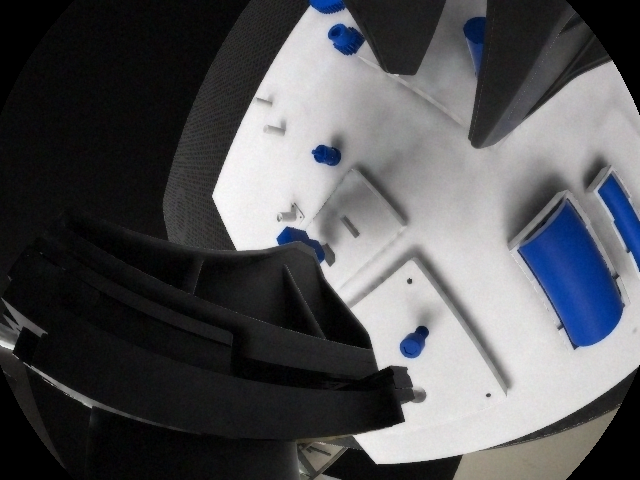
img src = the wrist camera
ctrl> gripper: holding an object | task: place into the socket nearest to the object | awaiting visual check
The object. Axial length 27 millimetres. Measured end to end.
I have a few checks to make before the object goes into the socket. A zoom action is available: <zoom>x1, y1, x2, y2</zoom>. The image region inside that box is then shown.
<zoom>260, 210, 360, 310</zoom>
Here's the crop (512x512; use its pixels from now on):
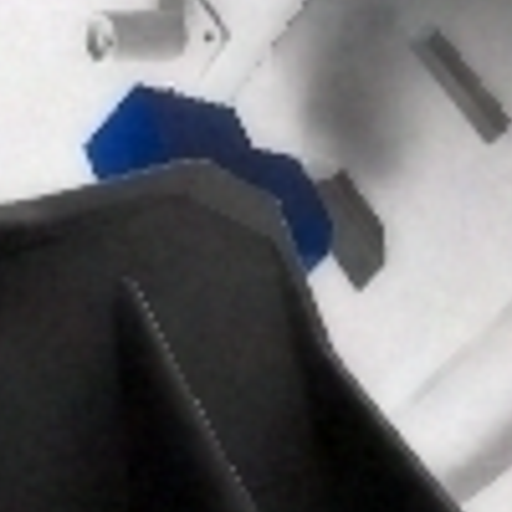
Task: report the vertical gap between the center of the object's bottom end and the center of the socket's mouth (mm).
9.1
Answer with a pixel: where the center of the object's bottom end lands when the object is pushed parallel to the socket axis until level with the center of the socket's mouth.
[340, 200]
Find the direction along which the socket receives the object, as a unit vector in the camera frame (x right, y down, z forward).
[0.66, -0.11, 0.74]
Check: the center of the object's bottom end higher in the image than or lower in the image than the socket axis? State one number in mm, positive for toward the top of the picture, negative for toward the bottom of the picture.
2.1
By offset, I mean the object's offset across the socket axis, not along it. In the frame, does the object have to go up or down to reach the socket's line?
It has to go down in the frame.
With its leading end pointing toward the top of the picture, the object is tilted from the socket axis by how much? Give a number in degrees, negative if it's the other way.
-15
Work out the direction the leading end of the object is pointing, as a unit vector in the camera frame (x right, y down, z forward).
[0.67, 0.15, 0.73]
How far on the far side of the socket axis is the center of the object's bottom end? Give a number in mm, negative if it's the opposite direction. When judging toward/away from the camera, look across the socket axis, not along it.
-0.7
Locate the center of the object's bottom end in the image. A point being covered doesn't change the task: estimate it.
[295, 210]
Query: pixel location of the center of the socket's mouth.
[340, 216]
